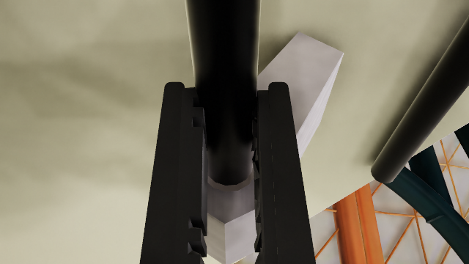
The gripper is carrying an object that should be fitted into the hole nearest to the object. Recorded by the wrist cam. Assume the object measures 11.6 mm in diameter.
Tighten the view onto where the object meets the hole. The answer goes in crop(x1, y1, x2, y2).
crop(80, 40, 290, 250)
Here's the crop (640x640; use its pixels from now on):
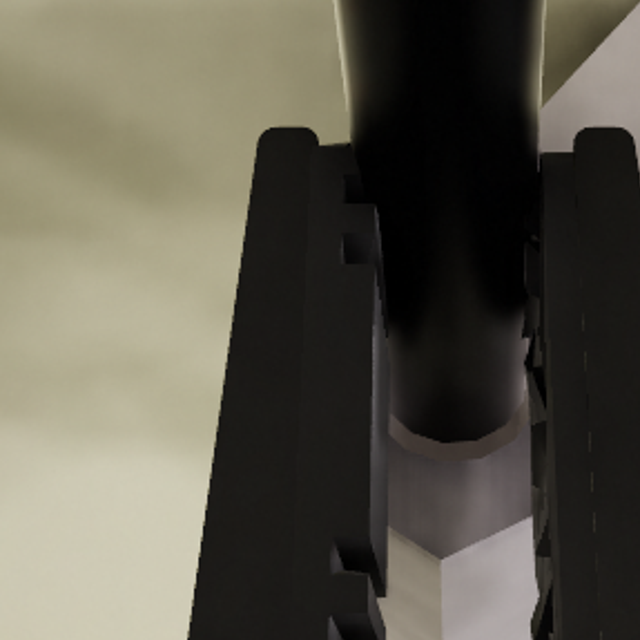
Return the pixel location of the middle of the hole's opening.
(453, 382)
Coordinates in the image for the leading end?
(453, 378)
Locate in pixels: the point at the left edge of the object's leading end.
(380, 379)
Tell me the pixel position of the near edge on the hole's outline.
(453, 462)
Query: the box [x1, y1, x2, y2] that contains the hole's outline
[369, 308, 537, 461]
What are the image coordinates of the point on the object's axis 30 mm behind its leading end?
(444, 109)
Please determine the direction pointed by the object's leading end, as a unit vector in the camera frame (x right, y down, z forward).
[0.01, 0.60, 0.80]
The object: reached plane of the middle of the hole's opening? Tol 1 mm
yes
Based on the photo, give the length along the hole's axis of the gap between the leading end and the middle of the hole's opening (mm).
0.9 mm
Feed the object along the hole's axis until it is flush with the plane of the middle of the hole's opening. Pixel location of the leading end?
(453, 384)
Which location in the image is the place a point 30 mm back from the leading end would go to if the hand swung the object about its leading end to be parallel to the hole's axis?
(453, 146)
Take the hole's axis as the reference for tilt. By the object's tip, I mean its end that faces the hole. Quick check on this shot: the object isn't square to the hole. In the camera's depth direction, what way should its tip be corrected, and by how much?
Away from the camera, 6°
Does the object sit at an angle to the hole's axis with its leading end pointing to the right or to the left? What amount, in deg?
right, 1°
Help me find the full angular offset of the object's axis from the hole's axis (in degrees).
6°
